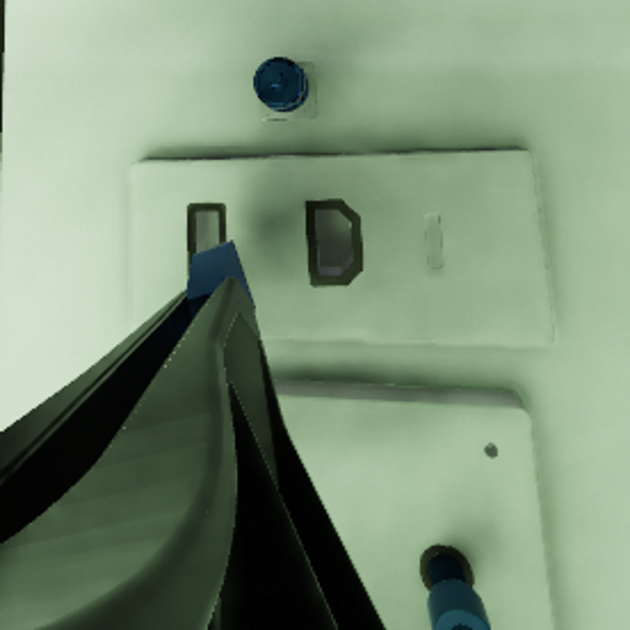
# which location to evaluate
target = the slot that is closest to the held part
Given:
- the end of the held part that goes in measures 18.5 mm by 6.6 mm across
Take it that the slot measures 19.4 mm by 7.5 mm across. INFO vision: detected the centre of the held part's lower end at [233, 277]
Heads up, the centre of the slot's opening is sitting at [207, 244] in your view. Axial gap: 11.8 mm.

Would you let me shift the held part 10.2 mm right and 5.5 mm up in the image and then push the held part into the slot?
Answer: No. That move goes the wrong way. Tilt the held part's rear end 3.7 degrees up in the image, pivoting on its leading end. Roll it 16.7 degrees clockwise, as seen from its rear end. Shift the held part 10.2 mm left and 5.5 mm up in the image. Then guide it straight in.
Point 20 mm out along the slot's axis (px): [187, 261]
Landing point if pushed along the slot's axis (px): [241, 266]
